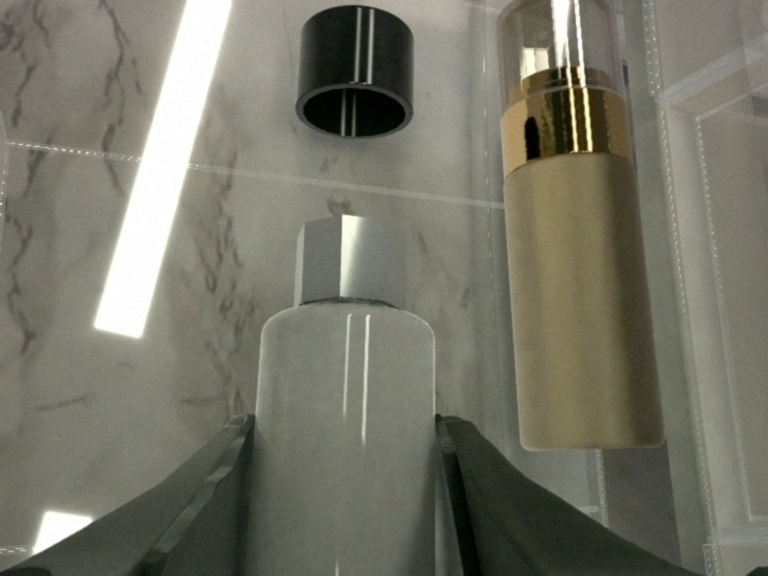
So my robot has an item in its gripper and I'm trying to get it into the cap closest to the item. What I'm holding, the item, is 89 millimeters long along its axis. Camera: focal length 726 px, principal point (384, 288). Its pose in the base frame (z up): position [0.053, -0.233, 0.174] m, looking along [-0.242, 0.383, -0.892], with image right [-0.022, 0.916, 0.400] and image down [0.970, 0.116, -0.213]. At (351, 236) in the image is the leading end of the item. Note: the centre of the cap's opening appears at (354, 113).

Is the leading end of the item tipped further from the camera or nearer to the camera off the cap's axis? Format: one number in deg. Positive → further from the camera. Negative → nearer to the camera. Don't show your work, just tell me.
4
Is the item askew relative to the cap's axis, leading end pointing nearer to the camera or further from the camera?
Further
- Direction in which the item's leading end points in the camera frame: [0.02, -0.95, 0.31]
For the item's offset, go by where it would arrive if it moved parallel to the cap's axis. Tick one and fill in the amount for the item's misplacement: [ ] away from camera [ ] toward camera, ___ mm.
Toward camera, 12.8 mm
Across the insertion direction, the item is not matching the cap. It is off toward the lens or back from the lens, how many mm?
Toward the lens, 12.8 mm.
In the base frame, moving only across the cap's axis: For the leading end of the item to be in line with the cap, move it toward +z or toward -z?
-z
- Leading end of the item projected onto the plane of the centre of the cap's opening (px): (356, 86)
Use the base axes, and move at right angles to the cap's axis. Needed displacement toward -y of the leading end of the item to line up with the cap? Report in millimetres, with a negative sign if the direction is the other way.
-4.2
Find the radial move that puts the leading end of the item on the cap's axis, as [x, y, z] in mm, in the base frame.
[0.0, 4.2, -12.1]
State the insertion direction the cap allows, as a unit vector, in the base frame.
[-1.00, 0.00, 0.00]
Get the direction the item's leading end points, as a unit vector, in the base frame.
[-1.00, 0.02, -0.07]
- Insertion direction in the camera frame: [0.02, -0.97, 0.24]
